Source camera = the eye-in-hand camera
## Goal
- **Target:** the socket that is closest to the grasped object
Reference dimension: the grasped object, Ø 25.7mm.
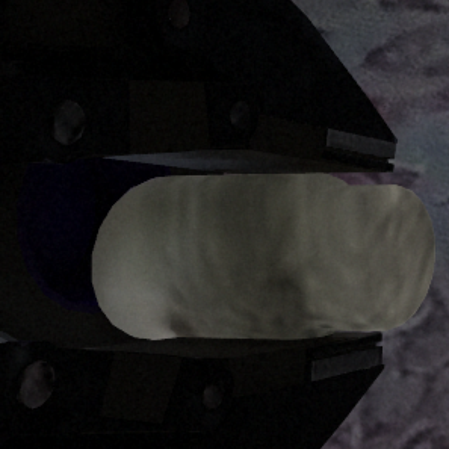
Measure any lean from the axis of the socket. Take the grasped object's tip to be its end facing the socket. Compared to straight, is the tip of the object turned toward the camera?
No

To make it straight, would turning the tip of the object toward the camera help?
Yes

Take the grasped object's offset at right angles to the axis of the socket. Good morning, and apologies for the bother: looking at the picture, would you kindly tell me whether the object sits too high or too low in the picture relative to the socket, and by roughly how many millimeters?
Too low, by 8 mm

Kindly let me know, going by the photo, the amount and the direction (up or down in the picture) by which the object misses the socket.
Down, 8 mm

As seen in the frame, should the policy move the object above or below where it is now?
Above

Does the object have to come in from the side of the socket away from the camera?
Yes

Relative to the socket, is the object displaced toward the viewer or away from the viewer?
Away from the viewer
